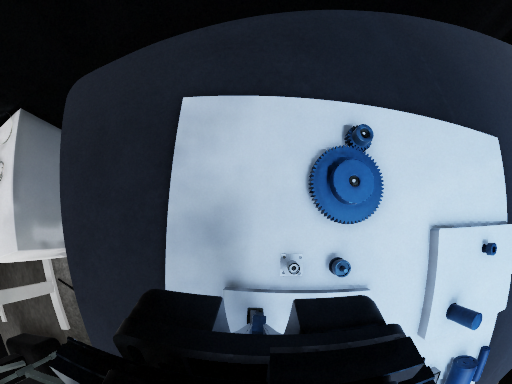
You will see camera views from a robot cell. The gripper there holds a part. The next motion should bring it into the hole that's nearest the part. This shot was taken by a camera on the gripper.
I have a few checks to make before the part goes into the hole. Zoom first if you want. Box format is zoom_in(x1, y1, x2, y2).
zoom_in(210, 270, 310, 370)
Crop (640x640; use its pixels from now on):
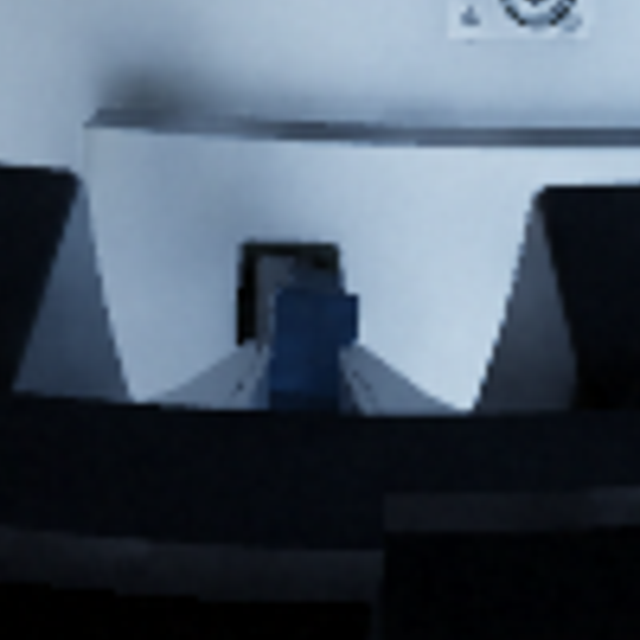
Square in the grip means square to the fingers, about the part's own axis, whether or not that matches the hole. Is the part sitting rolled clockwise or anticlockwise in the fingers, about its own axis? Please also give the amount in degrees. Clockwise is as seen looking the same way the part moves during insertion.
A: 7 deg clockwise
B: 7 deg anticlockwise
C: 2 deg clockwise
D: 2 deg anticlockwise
A
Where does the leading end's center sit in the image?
(305, 335)
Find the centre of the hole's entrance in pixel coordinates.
(286, 329)
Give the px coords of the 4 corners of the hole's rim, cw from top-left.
(257, 255), (322, 259), (313, 400), (250, 396)
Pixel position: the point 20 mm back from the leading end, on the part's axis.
(303, 409)
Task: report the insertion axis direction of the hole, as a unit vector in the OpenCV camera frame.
[0.04, 0.14, 0.99]
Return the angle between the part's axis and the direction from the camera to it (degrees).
25 deg
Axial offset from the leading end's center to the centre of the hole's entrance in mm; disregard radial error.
1 mm
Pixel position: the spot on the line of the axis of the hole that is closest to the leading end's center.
(285, 332)
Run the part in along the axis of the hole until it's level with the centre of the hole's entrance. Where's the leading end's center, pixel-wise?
(305, 332)
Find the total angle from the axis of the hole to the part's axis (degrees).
1 deg
